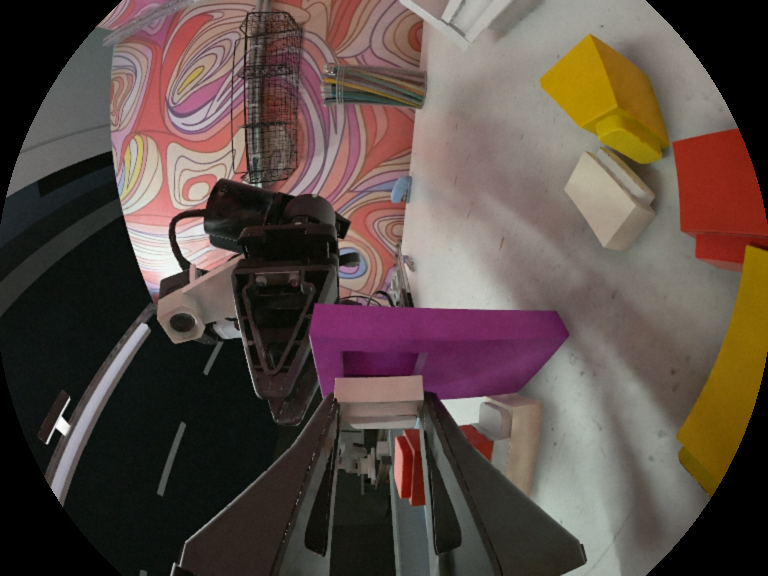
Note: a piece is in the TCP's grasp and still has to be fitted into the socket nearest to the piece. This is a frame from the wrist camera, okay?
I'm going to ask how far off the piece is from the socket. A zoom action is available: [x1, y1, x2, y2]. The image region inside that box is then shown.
[300, 290, 470, 460]
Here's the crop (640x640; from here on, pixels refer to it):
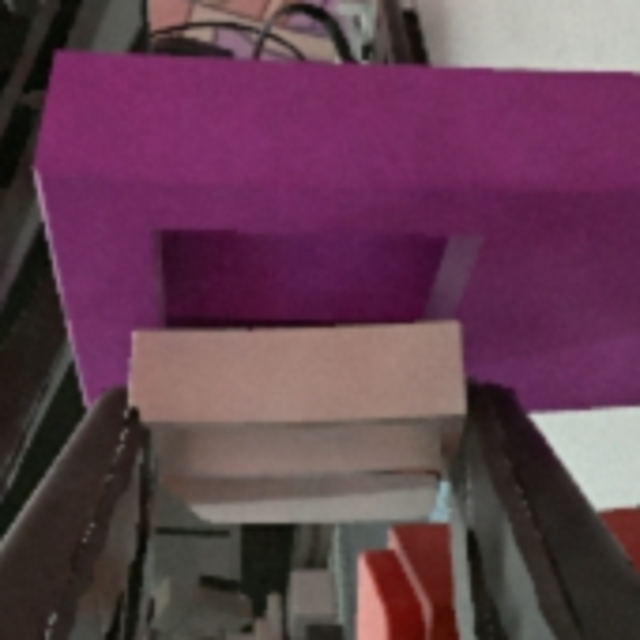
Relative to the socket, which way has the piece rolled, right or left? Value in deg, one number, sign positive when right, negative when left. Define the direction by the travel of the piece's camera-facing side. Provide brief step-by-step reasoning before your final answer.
Across its leading end, its midline runs from (165, 378) to (451, 370)
Matched to the socket, that would run from (162, 371) to (448, 377)
So it's rolled about 10° left
=> -10
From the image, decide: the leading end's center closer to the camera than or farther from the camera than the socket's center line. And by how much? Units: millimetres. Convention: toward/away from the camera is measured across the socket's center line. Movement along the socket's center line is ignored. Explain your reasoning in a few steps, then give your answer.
Leading end at (307, 376), socket at (306, 315)
Gap along the axis ≈ 6.2 mm
Pushed straight in, it lands at (305, 328)
Its miss has a component of 12.4 px farther from the camera
Scale that way ≈ 4.23 px/mm
Offset = 12.4 / 4.23 = 2.9 mm
=> farther, 2.9 mm
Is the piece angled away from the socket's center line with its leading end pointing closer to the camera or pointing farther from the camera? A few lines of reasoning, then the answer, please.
Leading end at (307, 376)
10 mm back along its center line: (307, 463)
If it were straight, that would be at (310, 460)
The difference has a component of 4.5 px farther from the camera
At about 3.26 px/mm, that's 4.5 / 3.26 = 1.4 mm
Its back end leans asin(1.4 / 10) = 8° that way, so its leading end points closer to the camera
=> closer
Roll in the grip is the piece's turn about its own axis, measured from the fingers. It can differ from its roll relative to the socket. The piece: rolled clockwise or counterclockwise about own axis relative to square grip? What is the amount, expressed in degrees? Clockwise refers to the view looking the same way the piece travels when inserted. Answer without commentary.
counterclockwise, 6°
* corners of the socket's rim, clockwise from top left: (151, 227), (485, 235), (426, 378), (161, 375)
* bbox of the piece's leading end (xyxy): [132, 319, 459, 416]
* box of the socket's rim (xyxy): [151, 227, 485, 378]
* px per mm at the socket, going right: 9.1
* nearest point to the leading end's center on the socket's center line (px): (308, 365)
